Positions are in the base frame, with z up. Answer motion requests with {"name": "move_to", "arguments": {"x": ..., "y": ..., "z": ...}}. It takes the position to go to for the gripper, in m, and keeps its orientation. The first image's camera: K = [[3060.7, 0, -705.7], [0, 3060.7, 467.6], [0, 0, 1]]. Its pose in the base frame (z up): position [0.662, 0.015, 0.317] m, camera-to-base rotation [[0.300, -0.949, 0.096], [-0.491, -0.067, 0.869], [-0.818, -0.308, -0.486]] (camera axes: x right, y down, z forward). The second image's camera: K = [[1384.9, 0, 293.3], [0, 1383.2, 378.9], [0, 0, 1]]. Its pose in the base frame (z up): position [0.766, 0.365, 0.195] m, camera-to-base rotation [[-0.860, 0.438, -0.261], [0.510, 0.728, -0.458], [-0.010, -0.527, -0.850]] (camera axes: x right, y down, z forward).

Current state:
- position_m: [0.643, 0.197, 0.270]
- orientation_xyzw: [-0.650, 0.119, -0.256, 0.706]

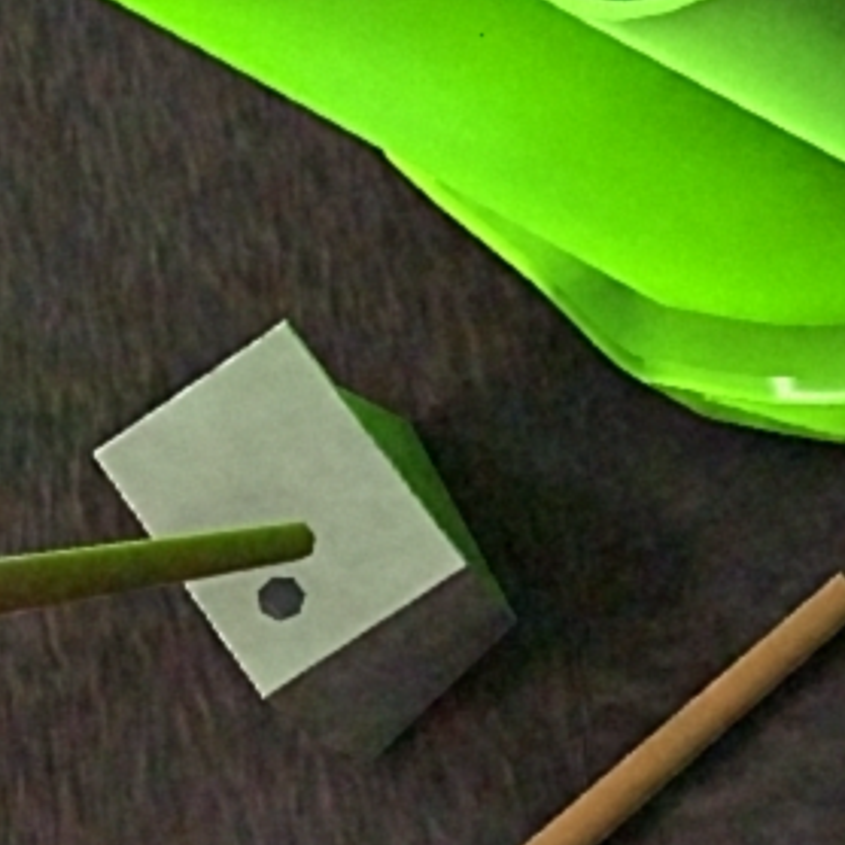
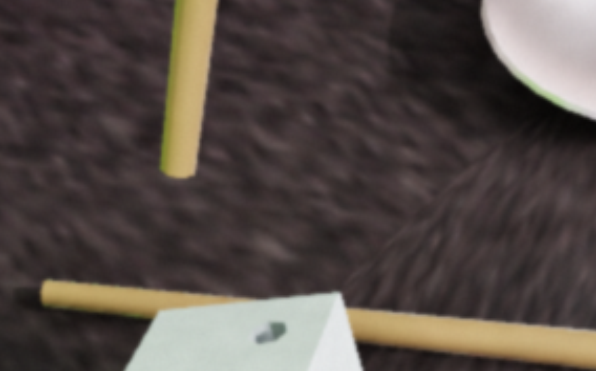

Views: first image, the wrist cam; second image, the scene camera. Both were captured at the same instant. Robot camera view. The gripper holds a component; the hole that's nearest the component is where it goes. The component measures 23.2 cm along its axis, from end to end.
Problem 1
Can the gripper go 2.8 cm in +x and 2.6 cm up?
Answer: {"name": "move_to", "arguments": {"x": 0.671, "y": 0.197, "z": 0.296}}
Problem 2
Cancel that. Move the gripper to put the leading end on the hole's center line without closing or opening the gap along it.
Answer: {"name": "move_to", "arguments": {"x": 0.640, "y": 0.202, "z": 0.273}}
